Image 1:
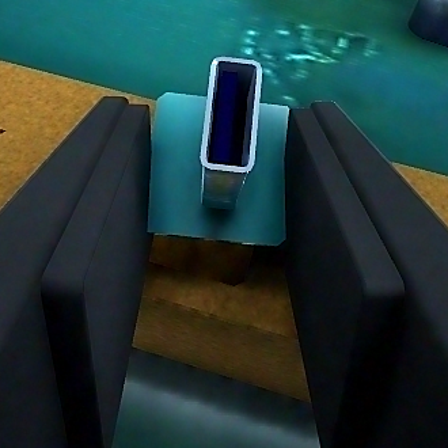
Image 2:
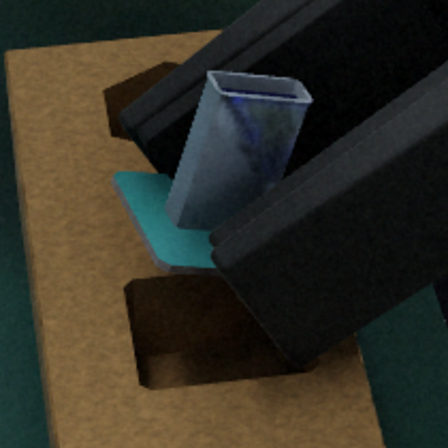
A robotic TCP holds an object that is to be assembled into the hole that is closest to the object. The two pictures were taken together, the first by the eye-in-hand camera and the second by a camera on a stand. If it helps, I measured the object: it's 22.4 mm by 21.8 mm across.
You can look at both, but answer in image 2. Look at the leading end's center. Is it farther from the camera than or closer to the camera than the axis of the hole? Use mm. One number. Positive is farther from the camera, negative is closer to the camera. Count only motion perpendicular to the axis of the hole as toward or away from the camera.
3
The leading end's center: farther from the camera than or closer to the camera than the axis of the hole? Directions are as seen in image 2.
farther
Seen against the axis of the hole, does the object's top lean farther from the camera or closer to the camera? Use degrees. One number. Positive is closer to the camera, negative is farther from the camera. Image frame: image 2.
-7
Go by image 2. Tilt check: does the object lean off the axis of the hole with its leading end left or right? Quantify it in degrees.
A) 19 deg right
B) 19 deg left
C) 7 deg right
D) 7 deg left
B
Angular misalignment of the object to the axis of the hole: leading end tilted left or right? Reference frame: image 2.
left
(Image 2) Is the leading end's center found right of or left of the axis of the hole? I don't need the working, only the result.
left
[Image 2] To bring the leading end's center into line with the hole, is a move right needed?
yes
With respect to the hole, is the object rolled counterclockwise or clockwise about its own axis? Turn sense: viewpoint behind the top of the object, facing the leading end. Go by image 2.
counterclockwise
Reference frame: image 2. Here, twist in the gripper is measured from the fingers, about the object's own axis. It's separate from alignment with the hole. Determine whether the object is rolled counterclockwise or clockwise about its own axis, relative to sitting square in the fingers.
clockwise
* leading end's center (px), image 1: (219, 171)
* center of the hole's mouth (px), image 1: (196, 210)
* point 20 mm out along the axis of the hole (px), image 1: (200, 136)
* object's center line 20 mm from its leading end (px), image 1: (227, 121)
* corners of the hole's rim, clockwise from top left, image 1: (158, 145), (273, 176), (242, 288), (108, 249)
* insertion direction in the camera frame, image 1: [-0.07, 0.58, 0.81]
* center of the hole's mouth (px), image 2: (219, 324)
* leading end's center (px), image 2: (208, 237)
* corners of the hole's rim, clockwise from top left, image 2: (122, 280), (295, 261), (321, 371), (140, 391)
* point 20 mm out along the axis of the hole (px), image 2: (214, 204)
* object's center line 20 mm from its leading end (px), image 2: (253, 107)
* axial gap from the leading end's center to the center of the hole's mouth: 12 mm
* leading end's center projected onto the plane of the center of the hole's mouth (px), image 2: (212, 310)
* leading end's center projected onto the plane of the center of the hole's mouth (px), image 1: (214, 212)
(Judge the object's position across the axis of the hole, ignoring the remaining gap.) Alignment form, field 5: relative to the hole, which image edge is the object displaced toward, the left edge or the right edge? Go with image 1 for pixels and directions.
Right edge
